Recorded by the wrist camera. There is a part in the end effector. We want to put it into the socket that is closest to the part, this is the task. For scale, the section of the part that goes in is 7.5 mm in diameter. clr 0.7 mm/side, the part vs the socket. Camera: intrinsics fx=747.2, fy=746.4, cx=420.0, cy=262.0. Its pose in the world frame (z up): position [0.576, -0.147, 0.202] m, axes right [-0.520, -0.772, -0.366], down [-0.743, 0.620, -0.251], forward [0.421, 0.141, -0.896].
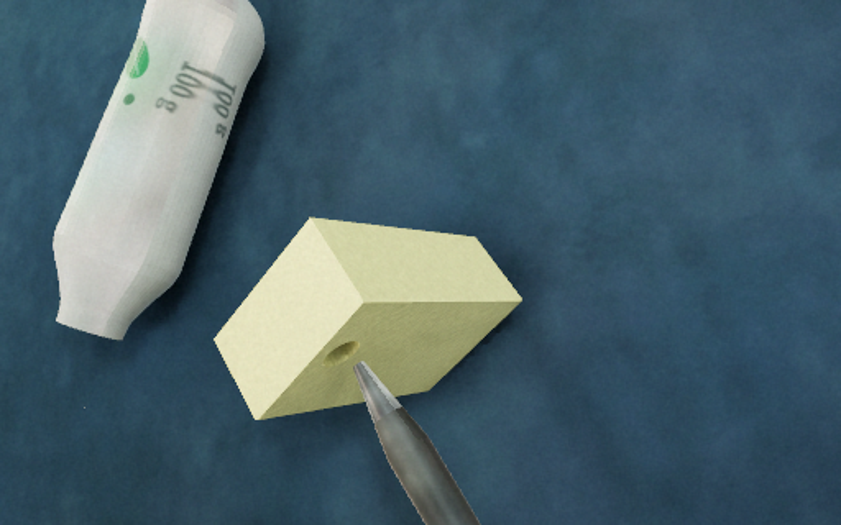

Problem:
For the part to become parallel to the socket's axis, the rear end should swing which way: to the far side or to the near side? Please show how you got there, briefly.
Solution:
If it were straight, the part would be seen about 69° from end-on
It's seen about 76° from end-on
Its rear end leans 76 - 69 = 7° to the far side, so its leading end points to the near side
=> Near side

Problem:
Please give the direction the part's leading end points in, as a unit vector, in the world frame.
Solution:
[0.99, -0.04, 0.11]

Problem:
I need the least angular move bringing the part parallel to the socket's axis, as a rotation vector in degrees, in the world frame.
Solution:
[0, 7, 3]

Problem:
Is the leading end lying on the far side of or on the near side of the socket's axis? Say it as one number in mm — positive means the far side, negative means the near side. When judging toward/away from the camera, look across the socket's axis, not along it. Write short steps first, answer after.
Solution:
Leading end at (358, 364), socket at (341, 354)
Gap along the axis ≈ 2.8 mm
Pushed straight in, it lands at (352, 354)
Its miss has a component of 6.0 px to the far side
Scale that way ≈ 1.74 px/mm
Offset = 6.0 / 1.74 = 3.4 mm
=> 3.4
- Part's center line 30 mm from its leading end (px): (431, 487)
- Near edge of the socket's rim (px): (337, 347)
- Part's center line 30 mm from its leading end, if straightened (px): (431, 485)
